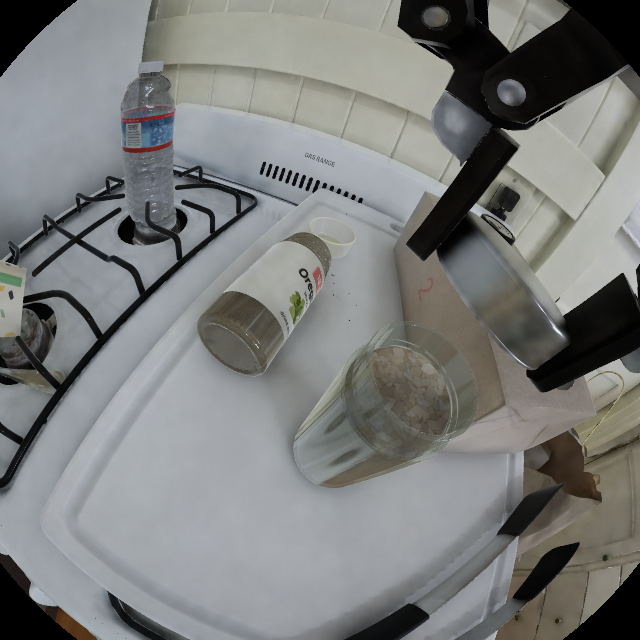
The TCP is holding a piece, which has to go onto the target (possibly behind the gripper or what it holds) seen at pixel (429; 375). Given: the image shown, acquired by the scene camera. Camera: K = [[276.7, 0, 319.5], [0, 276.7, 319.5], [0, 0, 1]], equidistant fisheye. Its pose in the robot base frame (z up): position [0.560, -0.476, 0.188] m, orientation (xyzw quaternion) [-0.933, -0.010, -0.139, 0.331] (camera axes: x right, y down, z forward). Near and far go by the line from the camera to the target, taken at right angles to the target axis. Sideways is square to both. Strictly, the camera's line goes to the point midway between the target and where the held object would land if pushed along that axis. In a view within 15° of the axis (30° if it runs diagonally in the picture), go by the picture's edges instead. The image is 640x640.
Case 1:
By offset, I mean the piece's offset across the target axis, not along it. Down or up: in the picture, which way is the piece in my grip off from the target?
up

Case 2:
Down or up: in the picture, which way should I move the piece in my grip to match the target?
down

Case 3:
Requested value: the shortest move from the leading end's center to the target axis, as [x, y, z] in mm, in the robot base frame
[-12.1, -10.8, 0.0]

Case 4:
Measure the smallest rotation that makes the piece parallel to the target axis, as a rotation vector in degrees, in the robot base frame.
[0, -12, 0]

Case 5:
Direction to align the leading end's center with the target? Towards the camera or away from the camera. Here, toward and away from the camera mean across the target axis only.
towards

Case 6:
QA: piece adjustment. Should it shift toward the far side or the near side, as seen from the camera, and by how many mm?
Near side, 16.1 mm

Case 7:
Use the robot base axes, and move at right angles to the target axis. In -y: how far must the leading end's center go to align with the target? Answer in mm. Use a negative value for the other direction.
10.8

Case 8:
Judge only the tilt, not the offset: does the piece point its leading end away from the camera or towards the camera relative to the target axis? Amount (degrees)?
towards, 10 deg

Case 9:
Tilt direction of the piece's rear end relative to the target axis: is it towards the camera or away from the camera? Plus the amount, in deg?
away, 10 deg
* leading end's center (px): (492, 300)
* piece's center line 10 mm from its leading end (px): (518, 277)
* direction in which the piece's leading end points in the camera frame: [-0.46, 0.59, 0.67]
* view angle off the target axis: 47 deg
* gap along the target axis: 22.1 mm
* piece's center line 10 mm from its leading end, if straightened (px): (514, 275)
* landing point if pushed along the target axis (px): (448, 345)
